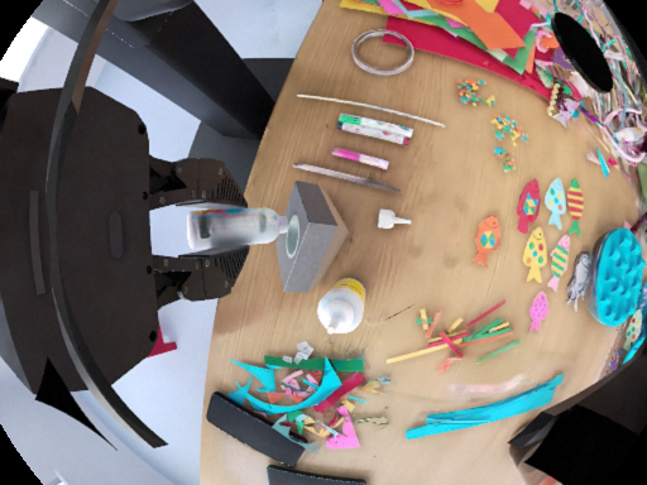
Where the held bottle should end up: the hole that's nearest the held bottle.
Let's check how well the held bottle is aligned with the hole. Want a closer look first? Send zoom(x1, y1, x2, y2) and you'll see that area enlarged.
zoom(150, 130, 340, 320)
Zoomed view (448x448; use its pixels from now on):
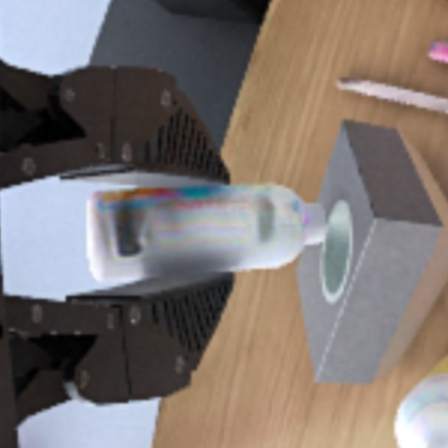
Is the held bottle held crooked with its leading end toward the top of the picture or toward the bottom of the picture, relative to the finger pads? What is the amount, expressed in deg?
0°
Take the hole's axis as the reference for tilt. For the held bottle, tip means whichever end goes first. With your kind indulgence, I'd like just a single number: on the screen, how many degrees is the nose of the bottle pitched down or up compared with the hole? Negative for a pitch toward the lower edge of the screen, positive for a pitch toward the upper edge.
+9°
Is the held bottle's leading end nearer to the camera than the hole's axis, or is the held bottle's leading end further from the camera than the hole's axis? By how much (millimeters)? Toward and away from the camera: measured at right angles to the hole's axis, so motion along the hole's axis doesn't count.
Can't tell exactly from this view: probably between 6.0 mm further and 23.0 mm further. A closer look or another angle would help.
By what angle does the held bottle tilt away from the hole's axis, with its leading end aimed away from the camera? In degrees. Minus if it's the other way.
11
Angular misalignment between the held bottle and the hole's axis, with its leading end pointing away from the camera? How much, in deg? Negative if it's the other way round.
11
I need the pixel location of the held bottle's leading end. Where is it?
[317, 223]
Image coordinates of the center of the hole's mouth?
[335, 251]
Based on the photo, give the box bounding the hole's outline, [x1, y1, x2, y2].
[323, 208, 349, 294]
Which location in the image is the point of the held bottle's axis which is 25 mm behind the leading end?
[256, 226]
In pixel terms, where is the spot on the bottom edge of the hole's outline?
[330, 294]
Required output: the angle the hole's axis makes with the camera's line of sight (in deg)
73
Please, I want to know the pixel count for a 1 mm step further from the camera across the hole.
0.8
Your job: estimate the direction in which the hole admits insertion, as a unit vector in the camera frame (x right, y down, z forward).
[0.91, 0.09, 0.40]
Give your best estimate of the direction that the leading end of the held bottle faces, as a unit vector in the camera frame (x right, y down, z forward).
[0.83, -0.08, 0.56]
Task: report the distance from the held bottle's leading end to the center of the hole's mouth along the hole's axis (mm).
5.5
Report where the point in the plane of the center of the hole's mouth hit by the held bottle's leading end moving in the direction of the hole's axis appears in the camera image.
[331, 224]
